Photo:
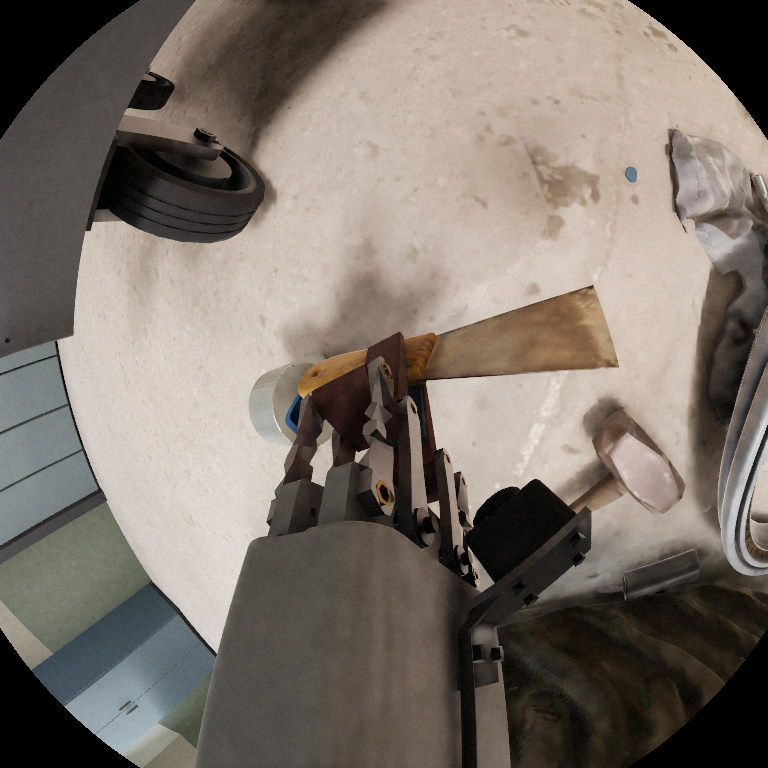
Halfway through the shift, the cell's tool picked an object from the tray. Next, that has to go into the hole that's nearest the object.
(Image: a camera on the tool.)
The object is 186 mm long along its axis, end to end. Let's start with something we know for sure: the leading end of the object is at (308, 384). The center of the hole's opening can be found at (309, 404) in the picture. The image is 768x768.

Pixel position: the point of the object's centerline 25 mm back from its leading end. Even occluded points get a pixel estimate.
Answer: (332, 378)
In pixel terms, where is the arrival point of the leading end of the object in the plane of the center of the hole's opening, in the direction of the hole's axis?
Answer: (303, 385)
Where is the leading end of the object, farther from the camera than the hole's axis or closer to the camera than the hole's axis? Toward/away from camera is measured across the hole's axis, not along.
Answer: Closer
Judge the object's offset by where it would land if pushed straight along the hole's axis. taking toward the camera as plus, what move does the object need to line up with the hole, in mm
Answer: -3.7 mm
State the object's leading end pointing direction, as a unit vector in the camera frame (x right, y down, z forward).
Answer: [-0.78, 0.15, 0.61]
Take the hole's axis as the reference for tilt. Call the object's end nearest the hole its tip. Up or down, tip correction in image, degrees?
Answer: Up 3°
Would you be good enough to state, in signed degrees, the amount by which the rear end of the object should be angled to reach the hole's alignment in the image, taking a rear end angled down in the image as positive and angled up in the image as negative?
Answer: +3°
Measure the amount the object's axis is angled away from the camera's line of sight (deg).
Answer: 39
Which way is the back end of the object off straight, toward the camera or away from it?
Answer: Away from the camera, by 3°.
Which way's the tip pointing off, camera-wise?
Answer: Toward the camera.
